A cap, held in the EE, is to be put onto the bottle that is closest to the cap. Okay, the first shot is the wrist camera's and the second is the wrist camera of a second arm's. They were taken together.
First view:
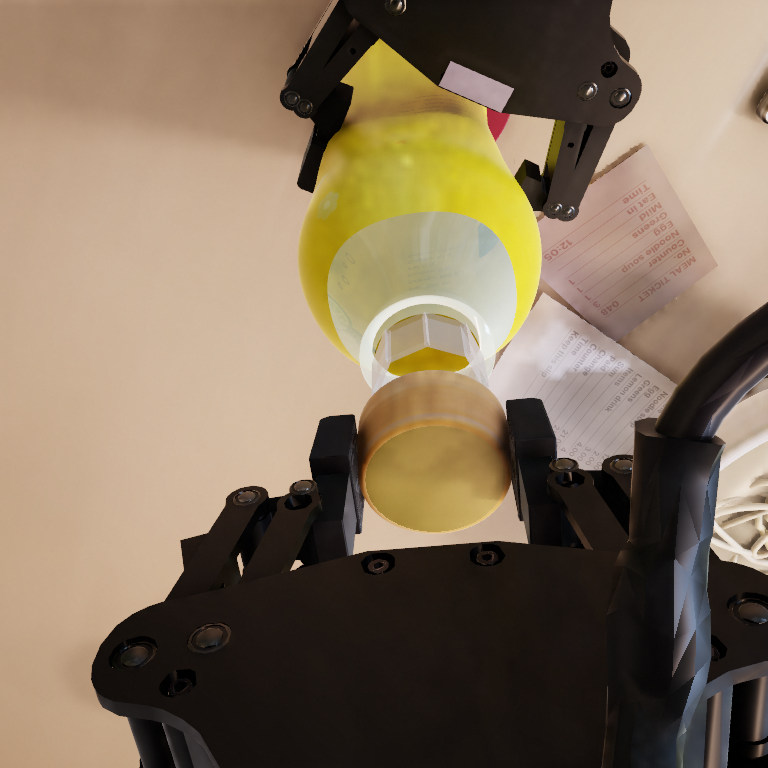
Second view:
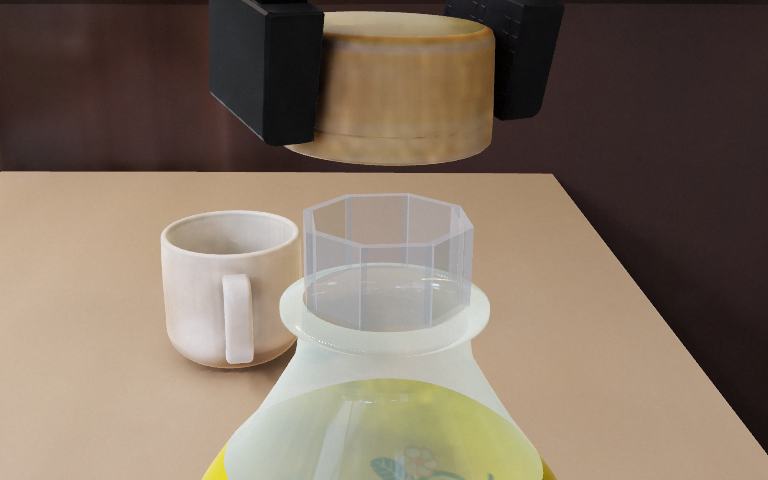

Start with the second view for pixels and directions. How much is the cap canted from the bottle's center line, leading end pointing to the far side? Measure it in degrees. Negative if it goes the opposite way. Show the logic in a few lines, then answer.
Leading end at [382, 137]
10 mm back along its center line: [384, 68]
If it were straight, that would be at [383, 68]
The difference has a component of 0.0 px to the far side
At about 1.2 px/mm, that's 0.0 / 1.2 = 0.0 mm
Its tail end leans asin(0.0 / 10) = 0° that way
Answer: 0

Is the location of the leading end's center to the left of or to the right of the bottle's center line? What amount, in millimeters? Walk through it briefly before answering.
Leading end at [382, 137], bottle at [386, 217]
Gap along the axis ≈ 11.7 mm
Pushed straight on, it lands at [380, 214]
Its miss has a component of 5.9 px left
Scale that way ≈ 6.73 px/mm
Offset = 5.9 / 6.73 = 0.9 mm
Answer: left, 0.9 mm

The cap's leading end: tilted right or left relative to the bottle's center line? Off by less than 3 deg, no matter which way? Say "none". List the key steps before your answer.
Leading end at [382, 137]
10 mm back along its center line: [384, 68]
If it were straight, that would be at [383, 68]
The difference has a component of 1.1 px right
At about 7.07 px/mm, that's 1.1 / 7.07 = 0.2 mm
Its tail end leans asin(0.2 / 10) = 1° that way, so its leading end points left
Answer: none

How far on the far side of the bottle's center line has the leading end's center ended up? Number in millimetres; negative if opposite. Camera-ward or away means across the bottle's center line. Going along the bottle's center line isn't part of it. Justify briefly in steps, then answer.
The second view: leading end at [382, 137], bottle at [386, 217]
The first view: leading end at [432, 430], bottle at [429, 390]
Let g be the gap along the axis, d the offset away from the second view's camera, and s the offset to the right in the second view
s ≈ -0.9 mm
In the second view it looks 11.7 mm out along the axis: 0.95 g + 0.32 d = 11.7
In the first view it looks -0.1 mm across the axis (right is positive): -0.51 d - 0.86 s = -0.1
Solving: g = 11.7 mm, d = 1.7 mm
Answer: 1.7
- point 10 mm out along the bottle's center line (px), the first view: [431, 418]
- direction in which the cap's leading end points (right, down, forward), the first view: [0.01, -0.57, 0.82]
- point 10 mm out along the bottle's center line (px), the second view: [388, 152]
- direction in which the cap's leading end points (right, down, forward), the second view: [-0.03, 0.94, 0.34]
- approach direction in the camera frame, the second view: [-0.02, 0.94, 0.35]
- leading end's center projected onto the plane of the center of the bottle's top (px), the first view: [429, 397]

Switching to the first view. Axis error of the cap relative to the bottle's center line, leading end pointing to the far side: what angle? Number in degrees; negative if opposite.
0
